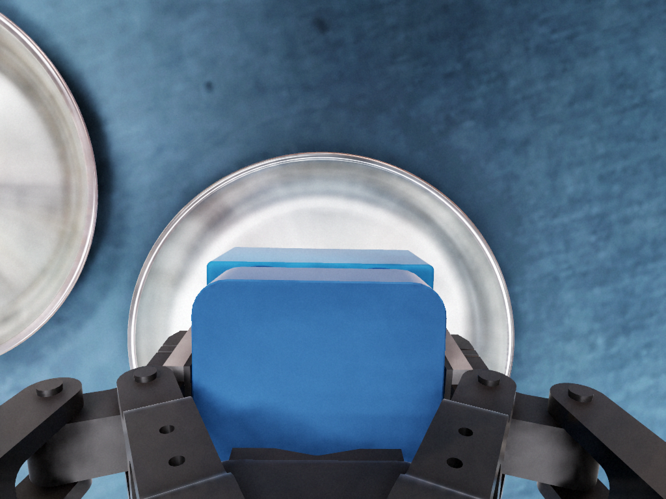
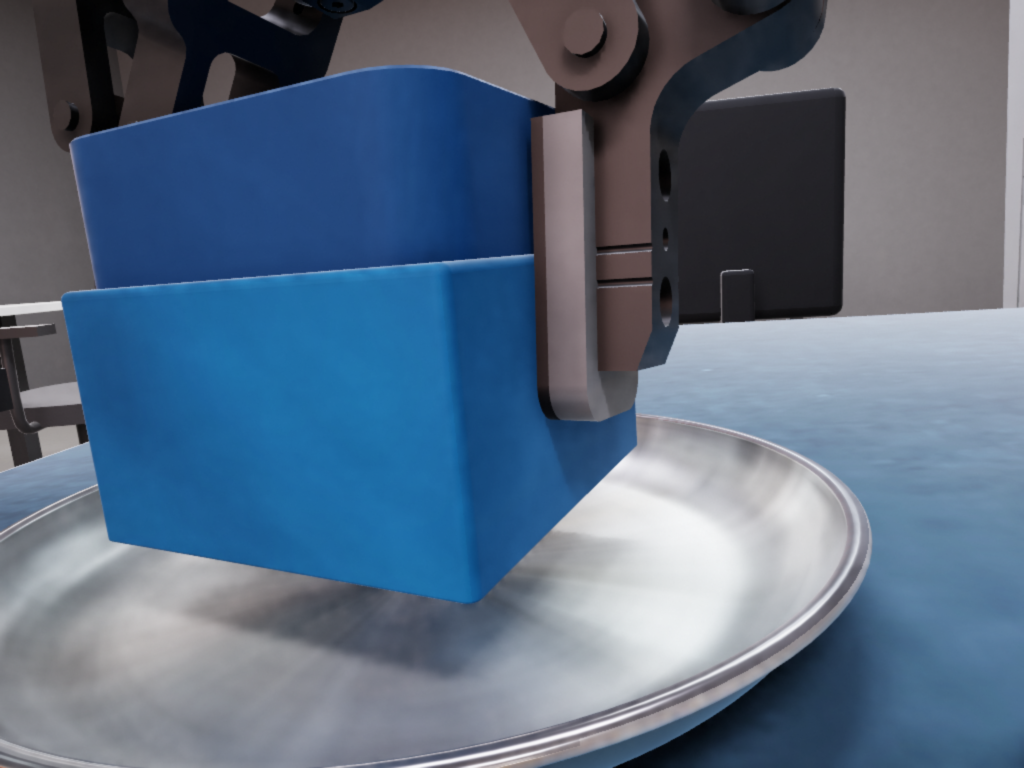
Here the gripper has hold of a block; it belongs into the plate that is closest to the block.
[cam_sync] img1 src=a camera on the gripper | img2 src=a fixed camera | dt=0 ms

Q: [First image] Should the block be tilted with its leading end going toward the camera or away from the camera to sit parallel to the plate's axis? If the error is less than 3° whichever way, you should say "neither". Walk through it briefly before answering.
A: If it were straight, the block would be seen about 18° from end-on
It's seen about 17° from end-on
Its tail end leans 18 - 17 = 1° toward the camera, so its leading end points away from the camera
=> neither
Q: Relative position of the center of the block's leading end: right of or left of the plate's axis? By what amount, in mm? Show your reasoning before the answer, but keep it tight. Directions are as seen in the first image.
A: Leading end at (320, 335), plate at (322, 348)
Gap along the axis ≈ 3.2 mm
Pushed straight in, it lands at (320, 332)
Its miss has a component of 3.1 px left
Scale that way ≈ 2.77 px/mm
Offset = 3.1 / 2.77 = 1.1 mm
=> 1.1 mm left
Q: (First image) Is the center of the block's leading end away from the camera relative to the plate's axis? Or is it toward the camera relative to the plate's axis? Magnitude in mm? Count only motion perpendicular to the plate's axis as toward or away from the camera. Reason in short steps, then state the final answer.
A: The first image: leading end at (320, 335), plate at (322, 348)
The second image: leading end at (403, 487), plate at (419, 493)
Let g be the gap along the axis, d the offset away from the first image's camera, and s the offset to the right in the first image
s ≈ -1.1 mm
In the first image it looks -4.4 mm out along the axis: 0.33 g + 0.94 d + 0.01 s = -4.4
In the second image it looks 1.4 mm out along the axis: 0.95 g + 0.25 d + 0.19 s = 1.4
Solving: g = 3.2 mm, d = -5.8 mm
=> 5.8 mm toward
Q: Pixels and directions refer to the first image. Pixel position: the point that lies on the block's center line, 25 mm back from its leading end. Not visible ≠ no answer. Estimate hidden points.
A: (319, 360)
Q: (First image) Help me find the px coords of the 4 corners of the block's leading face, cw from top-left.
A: (231, 246), (411, 249), (404, 420), (232, 418)
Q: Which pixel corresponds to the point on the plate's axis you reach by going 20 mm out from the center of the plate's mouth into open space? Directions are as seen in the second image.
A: (408, 380)
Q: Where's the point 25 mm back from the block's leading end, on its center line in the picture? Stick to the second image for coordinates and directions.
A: (385, 337)
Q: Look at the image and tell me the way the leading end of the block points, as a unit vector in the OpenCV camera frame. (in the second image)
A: [0.08, 0.98, 0.18]
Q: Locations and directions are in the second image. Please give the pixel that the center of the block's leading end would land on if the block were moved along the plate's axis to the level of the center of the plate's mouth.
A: (404, 505)
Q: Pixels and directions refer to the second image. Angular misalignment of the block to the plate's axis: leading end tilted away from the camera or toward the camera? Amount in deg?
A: 0°
